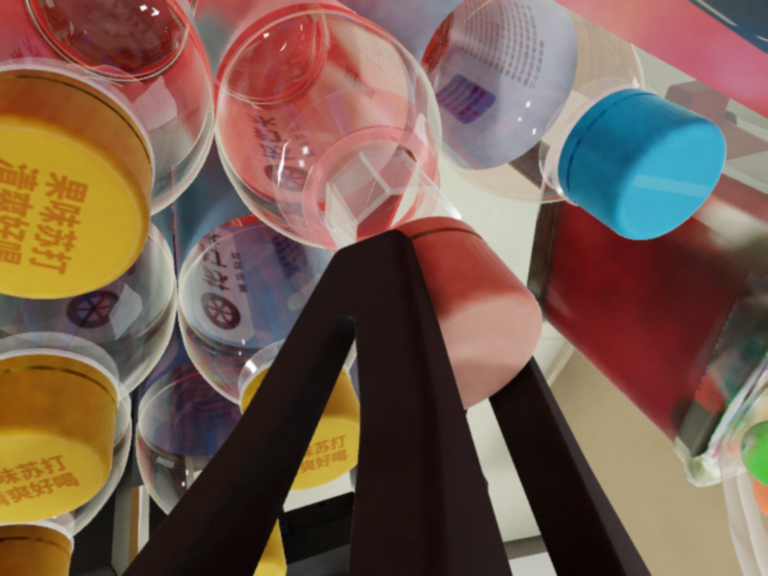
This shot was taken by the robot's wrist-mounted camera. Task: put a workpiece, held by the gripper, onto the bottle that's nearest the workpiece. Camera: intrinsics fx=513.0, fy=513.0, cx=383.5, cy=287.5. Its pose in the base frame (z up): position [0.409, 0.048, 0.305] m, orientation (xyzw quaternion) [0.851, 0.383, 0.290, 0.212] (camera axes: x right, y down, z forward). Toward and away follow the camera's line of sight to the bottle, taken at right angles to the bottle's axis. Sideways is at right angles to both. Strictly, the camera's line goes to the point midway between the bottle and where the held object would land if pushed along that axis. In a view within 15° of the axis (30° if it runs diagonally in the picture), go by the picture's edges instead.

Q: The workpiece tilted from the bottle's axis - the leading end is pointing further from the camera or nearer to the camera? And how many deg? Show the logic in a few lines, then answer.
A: Leading end at (415, 284)
20 mm back along its center line: (468, 361)
If it were straight, that would be at (463, 357)
The difference has a component of 6.4 px further from the camera
At about 3.81 px/mm, that's 6.4 / 3.81 = 1.7 mm
Its back end leans asin(1.7 / 20) = 5° that way, so its leading end points nearer to the camera
=> 5 degrees nearer

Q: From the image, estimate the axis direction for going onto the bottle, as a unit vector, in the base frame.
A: [0.00, 0.00, -1.00]

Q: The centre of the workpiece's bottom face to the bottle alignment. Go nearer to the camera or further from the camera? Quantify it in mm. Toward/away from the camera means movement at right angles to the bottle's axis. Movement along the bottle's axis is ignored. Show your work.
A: Leading end at (415, 284), bottle at (404, 240)
Gap along the axis ≈ 7.9 mm
Pushed straight on, it lands at (400, 261)
Its miss has a component of 14.7 px further from the camera
Scale that way ≈ 3.93 px/mm
Offset = 14.7 / 3.93 = 3.7 mm
=> 3.7 mm nearer

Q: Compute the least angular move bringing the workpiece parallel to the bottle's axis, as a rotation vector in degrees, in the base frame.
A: [1, -5, 0]

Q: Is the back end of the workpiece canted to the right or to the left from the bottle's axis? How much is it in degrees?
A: 1 degree right

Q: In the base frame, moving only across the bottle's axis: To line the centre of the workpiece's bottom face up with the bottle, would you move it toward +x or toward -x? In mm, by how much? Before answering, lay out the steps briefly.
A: Move to the right ≈ 2.9 mm, along [0.10, 0.99, 0.00]
Move further from the camera ≈ -3.7 mm, along [0.99, -0.10, 0.00]
x: 2.9 × 0.1 + -3.7 × 0.99 = -3.4 mm
=> 3.4 mm -x

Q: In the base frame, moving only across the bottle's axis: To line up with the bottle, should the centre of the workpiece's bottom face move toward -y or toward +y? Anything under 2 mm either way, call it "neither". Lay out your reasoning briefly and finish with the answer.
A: Move to the right ≈ 2.9 mm, along [0.10, 0.99, 0.00]
Move further from the camera ≈ -3.7 mm, along [0.99, -0.10, 0.00]
y: 2.9 × 0.99 + -3.7 × -0.1 = 3.2 mm
=> +y

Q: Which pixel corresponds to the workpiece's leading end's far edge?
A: (442, 323)

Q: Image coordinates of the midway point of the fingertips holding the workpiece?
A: (427, 276)

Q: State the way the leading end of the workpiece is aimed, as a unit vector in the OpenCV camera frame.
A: [-0.38, -0.62, 0.68]

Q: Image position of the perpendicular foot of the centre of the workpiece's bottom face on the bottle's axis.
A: (420, 263)
